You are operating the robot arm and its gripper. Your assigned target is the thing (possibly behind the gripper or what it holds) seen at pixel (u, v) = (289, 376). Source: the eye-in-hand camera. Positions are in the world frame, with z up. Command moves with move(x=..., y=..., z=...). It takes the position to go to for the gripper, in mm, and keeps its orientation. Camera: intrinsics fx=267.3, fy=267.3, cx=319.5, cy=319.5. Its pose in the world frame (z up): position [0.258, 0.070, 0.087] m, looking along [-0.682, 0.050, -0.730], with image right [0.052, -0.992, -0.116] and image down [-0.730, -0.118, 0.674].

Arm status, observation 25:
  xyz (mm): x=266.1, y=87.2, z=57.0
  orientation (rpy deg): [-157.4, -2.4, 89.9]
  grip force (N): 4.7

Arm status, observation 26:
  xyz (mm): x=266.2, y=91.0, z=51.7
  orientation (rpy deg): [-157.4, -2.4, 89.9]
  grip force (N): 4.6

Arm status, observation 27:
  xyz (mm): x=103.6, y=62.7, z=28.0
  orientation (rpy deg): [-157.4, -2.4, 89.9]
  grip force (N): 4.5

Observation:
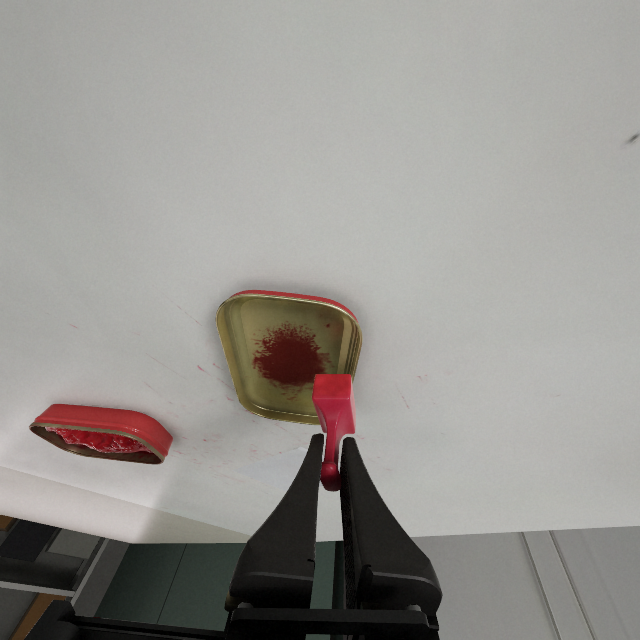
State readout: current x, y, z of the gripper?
x=103.6, y=62.7, z=28.0
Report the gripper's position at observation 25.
x=266.1, y=87.2, z=57.0
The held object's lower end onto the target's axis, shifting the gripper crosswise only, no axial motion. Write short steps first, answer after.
Now at x=103.6, y=62.7, z=28.0
Move by x=-4.2, y=32.5, z=0.0
x: 103.6 - 4.2 = 99.4
y: 62.7 + 32.5 = 95.2
z: 28.0 + 0.0 = 28.0
Answer: move(x=99.4, y=95.2, z=28.0)
